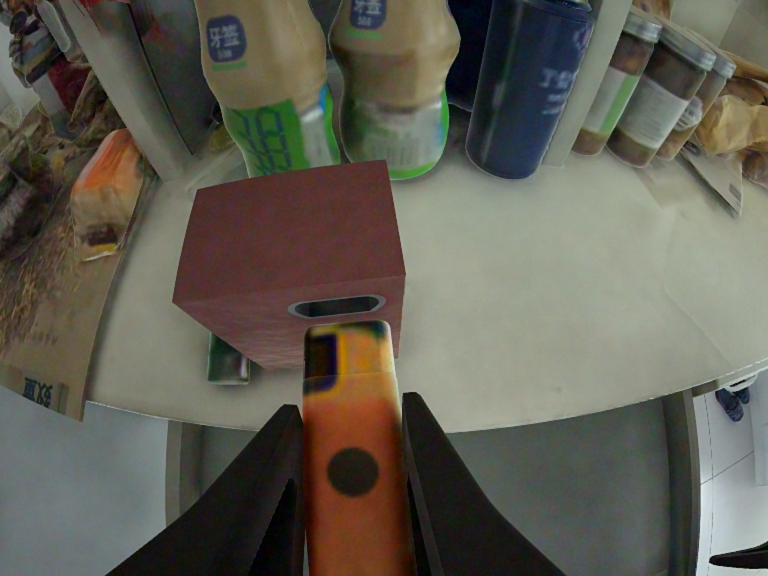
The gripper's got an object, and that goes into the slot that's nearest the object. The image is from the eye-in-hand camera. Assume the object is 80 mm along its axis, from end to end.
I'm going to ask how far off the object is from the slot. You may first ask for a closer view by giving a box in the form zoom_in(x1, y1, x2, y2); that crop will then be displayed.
zoom_in(90, 106, 560, 576)
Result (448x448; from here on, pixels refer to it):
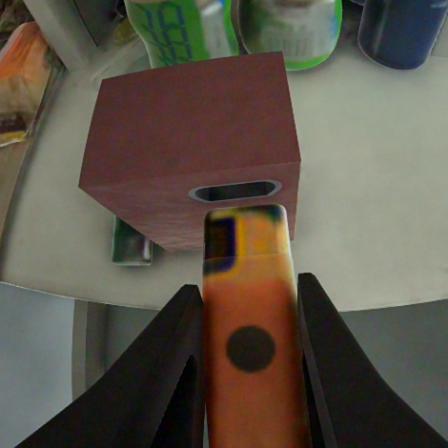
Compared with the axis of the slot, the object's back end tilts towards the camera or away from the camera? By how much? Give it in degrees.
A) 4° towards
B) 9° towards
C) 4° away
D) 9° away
B
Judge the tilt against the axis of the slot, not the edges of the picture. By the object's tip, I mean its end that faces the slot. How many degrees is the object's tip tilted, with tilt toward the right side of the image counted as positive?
2°
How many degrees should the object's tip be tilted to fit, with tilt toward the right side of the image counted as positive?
-2°
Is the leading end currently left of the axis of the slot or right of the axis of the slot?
right
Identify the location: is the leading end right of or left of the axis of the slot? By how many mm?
2.3 mm right
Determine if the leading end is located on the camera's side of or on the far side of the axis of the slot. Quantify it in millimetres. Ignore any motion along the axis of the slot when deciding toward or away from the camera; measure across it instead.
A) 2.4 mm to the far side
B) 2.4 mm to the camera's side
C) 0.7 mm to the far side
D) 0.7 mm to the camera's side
B
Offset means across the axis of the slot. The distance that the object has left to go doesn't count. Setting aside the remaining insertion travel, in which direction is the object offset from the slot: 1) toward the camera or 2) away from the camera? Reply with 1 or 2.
1
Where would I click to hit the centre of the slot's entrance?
(235, 191)
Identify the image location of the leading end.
(244, 212)
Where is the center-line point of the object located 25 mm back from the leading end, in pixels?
(249, 303)
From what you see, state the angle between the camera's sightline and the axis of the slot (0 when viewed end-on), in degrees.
67
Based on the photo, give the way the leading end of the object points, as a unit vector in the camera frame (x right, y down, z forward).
[-0.09, -0.81, 0.58]
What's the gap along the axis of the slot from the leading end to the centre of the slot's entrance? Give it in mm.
7.4 mm
